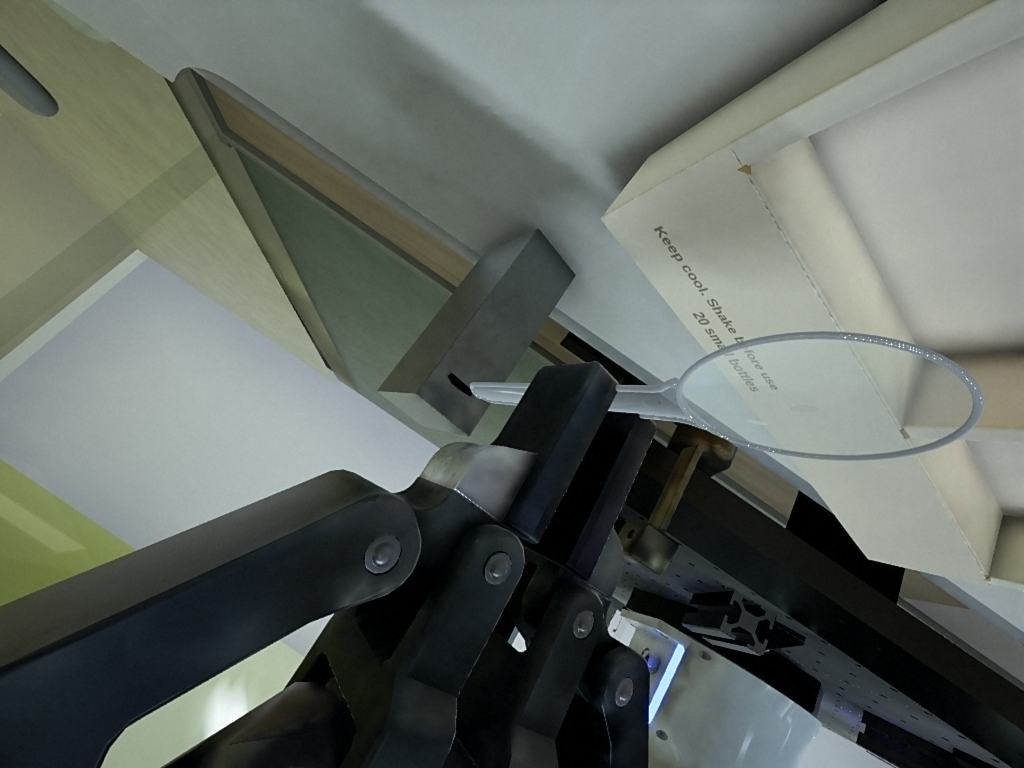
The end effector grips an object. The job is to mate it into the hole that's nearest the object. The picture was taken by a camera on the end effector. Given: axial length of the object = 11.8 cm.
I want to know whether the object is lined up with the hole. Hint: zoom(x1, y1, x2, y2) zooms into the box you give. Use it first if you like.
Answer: zoom(420, 340, 520, 440)
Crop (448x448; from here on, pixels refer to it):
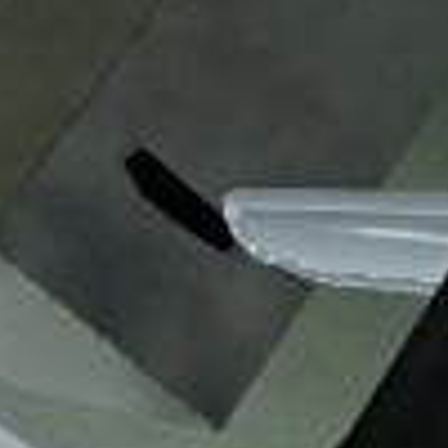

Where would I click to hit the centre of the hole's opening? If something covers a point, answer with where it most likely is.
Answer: (180, 203)

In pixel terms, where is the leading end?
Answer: (249, 239)

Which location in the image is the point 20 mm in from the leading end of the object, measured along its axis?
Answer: (396, 245)

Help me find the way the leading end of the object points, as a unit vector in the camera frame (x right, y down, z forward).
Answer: [-0.56, 0.00, 0.83]

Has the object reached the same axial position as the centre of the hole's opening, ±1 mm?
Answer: no

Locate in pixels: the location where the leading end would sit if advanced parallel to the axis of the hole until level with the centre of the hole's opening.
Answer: (205, 237)

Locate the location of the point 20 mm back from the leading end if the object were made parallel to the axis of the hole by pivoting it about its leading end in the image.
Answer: (394, 246)

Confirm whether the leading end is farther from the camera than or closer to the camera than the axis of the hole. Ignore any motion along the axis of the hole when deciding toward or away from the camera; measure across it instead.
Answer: farther

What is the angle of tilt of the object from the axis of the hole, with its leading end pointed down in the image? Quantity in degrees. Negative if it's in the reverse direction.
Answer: 0
